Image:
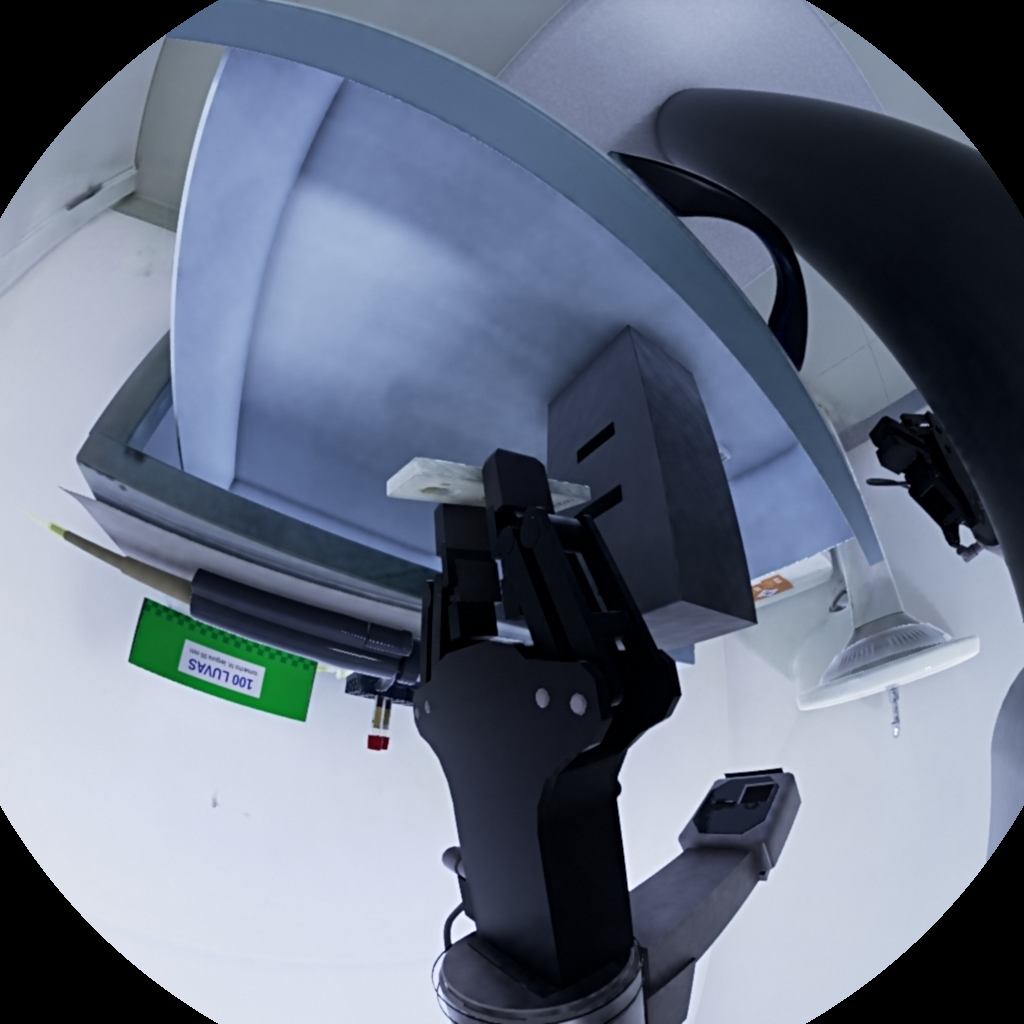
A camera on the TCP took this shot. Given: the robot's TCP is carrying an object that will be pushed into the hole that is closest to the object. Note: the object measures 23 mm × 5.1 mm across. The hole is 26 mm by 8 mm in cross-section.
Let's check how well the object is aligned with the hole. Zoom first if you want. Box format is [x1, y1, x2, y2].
[300, 250, 690, 640]
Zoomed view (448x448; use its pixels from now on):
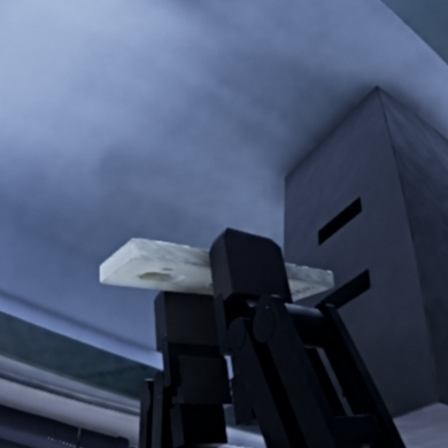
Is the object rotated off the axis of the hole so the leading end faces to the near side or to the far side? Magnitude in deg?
far side, 15°
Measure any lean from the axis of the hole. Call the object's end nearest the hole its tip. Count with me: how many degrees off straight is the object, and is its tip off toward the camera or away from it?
15 degrees, away from the camera.
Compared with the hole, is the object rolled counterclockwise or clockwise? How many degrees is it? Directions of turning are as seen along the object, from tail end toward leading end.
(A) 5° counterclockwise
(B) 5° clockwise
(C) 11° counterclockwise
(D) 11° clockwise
D
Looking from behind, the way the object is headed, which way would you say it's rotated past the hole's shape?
Clockwise.
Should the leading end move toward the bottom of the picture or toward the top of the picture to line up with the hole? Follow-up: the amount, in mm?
up, 2.6 mm
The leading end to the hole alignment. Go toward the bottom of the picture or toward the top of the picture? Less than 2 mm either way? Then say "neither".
up
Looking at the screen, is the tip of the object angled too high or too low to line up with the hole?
Too high
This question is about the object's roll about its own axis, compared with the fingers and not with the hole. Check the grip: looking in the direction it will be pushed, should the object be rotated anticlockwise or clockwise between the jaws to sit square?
It should be rotated anticlockwise between the jaws.
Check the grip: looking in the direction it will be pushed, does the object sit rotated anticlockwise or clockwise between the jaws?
It sits rotated clockwise between the jaws.
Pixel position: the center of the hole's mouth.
(344, 294)
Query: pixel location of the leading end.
(310, 288)
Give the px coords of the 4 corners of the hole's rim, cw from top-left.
(320, 300), (368, 268), (370, 287), (320, 319)
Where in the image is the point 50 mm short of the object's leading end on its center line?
(177, 270)
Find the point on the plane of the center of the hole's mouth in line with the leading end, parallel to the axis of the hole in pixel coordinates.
(342, 302)
